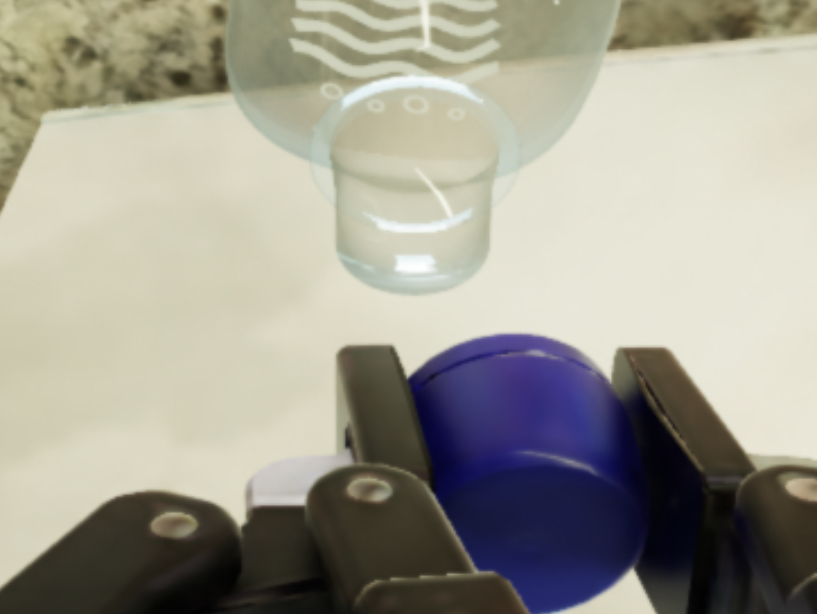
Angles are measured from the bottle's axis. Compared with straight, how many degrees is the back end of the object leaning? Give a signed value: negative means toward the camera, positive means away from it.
-12°
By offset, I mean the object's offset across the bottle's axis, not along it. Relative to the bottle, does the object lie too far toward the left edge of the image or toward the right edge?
It lies too far toward the right edge.
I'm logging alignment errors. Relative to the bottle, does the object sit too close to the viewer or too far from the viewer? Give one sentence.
It sits too close to the viewer.
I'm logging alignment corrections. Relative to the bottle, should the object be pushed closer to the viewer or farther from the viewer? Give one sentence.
It should be pushed farther from the viewer.
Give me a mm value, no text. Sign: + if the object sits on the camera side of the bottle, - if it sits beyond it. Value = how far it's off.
8.9
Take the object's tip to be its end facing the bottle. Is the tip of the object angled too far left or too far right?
Too far left
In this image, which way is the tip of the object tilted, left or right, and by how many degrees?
Left, 6 degrees
